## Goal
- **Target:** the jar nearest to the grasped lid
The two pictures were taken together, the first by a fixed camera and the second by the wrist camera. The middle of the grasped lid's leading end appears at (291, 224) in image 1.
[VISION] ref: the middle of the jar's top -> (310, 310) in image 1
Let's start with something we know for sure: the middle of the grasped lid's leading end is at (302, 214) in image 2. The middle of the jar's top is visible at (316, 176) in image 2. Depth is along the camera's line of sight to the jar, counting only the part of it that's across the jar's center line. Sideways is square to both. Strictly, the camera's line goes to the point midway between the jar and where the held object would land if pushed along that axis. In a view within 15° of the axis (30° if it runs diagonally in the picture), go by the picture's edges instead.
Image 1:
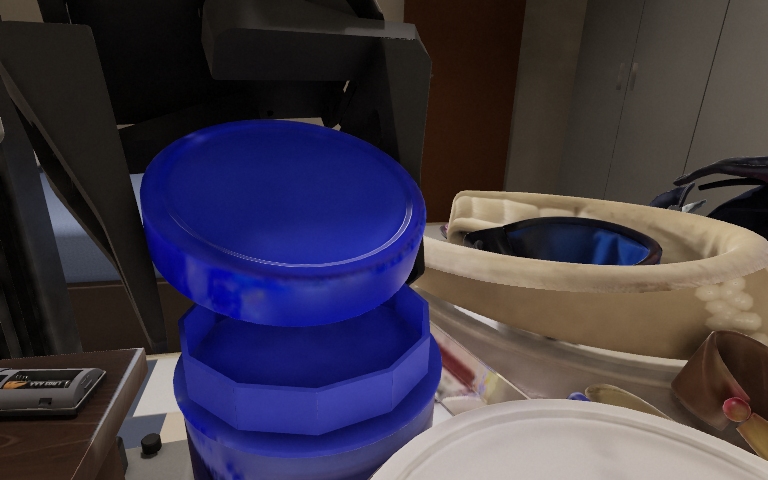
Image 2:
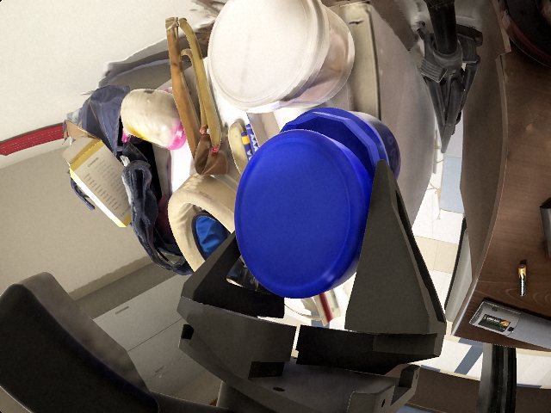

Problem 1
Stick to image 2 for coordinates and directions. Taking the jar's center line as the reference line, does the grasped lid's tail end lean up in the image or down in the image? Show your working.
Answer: Leading end at (302, 214)
10 mm back along its center line: (289, 214)
If it were straight, that would be at (290, 222)
The difference has a component of 7.8 px up in the image
At about 2.22 px/mm, that's 7.8 / 2.22 = 3.5 mm
Its tail end leans asin(3.5 / 10) = 20° that way, so its leading end points down in the image
Final answer: Up
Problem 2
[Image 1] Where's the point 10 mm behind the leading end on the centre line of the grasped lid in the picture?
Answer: (293, 196)
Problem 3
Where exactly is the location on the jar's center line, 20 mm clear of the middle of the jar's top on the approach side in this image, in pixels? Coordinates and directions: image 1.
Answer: (308, 244)
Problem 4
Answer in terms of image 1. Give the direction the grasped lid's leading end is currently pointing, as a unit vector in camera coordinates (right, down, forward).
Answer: [-0.20, 0.76, 0.62]
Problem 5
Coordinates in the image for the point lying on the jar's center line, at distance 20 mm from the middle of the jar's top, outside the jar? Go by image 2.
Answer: (295, 186)
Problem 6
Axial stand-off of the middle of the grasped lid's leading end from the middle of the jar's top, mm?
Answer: 21.6 mm
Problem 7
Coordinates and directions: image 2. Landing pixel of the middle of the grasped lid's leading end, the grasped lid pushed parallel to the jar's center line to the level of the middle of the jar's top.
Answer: (323, 201)
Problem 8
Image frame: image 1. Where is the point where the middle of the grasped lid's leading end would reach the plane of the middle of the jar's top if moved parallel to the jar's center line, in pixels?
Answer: (294, 290)
